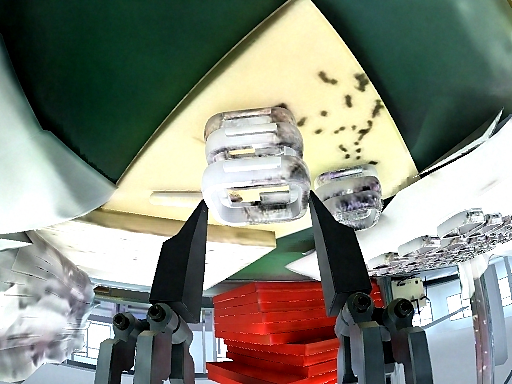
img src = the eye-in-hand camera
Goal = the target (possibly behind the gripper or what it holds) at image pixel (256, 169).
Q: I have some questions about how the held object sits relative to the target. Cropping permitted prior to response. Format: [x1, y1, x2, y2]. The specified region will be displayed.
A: [130, 80, 310, 260]
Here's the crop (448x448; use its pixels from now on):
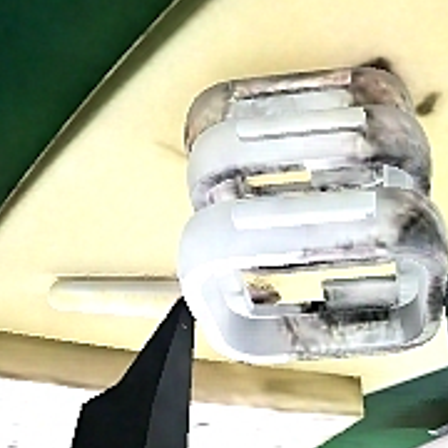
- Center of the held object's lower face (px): [317, 262]
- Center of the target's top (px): [314, 222]
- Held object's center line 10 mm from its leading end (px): [318, 305]
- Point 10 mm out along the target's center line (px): [316, 263]
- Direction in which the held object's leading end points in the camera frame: [-0.03, -0.84, 0.54]
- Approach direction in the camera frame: [-0.04, -0.87, 0.49]
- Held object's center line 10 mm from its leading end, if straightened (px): [319, 307]
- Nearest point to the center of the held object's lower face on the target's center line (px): [316, 264]
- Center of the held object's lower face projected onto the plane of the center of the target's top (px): [314, 219]
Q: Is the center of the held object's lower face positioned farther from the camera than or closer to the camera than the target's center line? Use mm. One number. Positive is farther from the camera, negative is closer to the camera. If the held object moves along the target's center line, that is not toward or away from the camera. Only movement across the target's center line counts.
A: -0.9
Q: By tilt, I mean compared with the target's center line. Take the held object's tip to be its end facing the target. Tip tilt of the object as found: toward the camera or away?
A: As found, the tip is tilted 3° away from the camera.
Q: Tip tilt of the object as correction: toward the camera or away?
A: As correction, the tip should be tilted 3° toward the camera.
